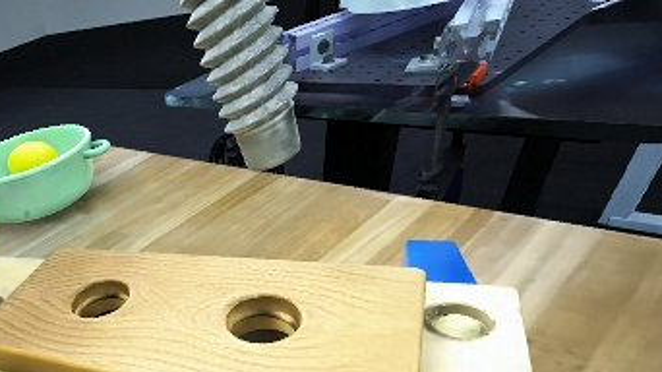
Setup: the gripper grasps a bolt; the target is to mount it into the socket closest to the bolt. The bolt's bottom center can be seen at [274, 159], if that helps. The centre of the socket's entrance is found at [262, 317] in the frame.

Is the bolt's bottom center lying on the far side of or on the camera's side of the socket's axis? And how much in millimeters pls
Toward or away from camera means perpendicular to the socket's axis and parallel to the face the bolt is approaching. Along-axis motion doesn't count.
Far side, 8.9 mm
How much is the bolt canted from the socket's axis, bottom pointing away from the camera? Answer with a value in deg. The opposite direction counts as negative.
-3
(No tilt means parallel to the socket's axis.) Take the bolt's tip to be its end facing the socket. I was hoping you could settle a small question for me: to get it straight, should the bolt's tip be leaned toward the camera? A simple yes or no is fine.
No
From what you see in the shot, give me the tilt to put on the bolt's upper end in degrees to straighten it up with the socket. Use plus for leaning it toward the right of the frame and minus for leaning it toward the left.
15°
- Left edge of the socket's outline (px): [225, 319]
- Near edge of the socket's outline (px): [262, 342]
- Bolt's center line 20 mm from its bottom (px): [231, 19]
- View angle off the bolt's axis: 72°
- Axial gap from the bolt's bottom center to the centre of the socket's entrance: 25.3 mm
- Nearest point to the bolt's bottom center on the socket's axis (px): [257, 186]
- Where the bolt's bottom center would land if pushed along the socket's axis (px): [276, 288]
